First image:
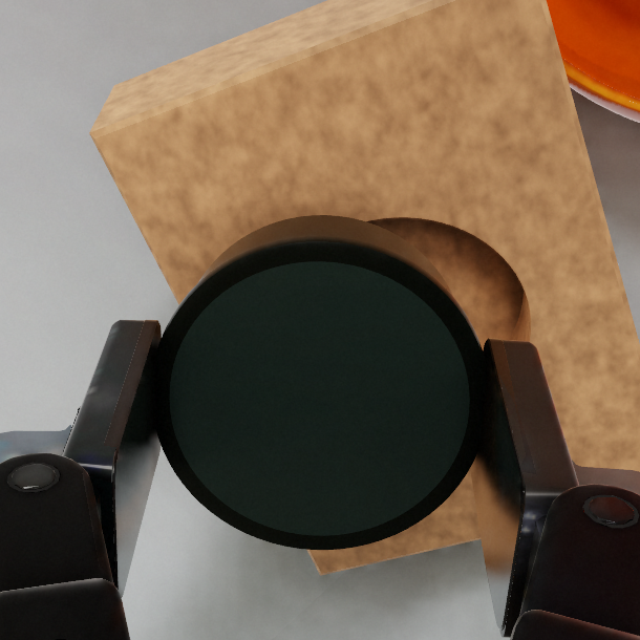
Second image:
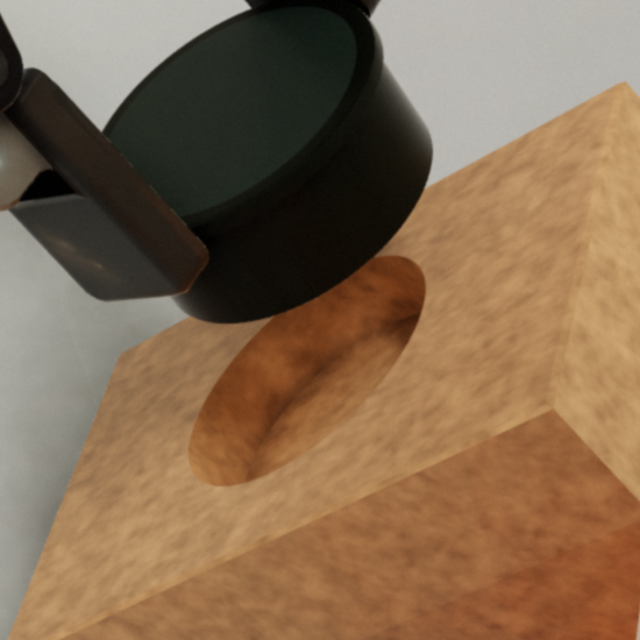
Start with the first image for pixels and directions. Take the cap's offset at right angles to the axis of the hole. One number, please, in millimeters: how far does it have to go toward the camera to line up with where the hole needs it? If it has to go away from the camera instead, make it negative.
-8 mm

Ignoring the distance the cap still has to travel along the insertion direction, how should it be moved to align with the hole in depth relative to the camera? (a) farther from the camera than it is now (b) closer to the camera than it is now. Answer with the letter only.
a

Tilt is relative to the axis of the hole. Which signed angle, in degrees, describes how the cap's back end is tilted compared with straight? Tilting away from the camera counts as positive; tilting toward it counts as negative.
-13°

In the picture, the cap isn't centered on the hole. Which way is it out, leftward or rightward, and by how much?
Leftward, 12 mm

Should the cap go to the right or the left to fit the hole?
It should go to the right.

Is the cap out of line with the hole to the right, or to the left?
left
